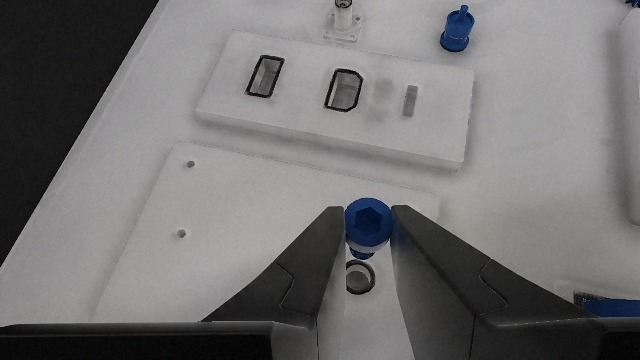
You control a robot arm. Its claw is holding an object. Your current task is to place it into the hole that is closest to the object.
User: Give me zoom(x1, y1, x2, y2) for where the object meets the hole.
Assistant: zoom(290, 200, 430, 340)
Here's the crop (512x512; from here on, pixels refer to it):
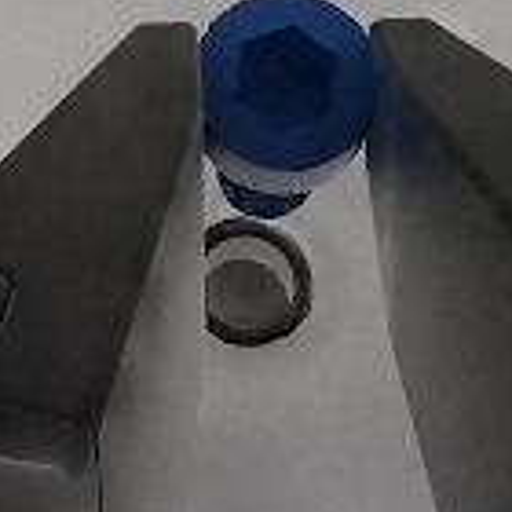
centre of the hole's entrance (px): x=246, y=281
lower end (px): x=265, y=172
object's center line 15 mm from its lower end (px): x=275, y=126
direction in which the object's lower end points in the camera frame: [0.04, 0.37, 0.93]
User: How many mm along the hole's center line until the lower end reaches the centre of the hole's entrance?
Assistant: Can't tell exactly from nearly end-on: roughly 16 to 33 mm. A side view would settle it.
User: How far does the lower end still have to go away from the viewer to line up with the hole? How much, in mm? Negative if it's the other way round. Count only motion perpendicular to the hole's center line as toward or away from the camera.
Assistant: -1.7
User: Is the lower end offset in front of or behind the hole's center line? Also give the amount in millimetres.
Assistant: 1.7 mm behind
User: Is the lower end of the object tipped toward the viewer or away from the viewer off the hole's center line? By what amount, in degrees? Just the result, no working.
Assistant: 5.8 deg away
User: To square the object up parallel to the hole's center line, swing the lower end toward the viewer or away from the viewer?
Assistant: toward
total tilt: 5.8 deg
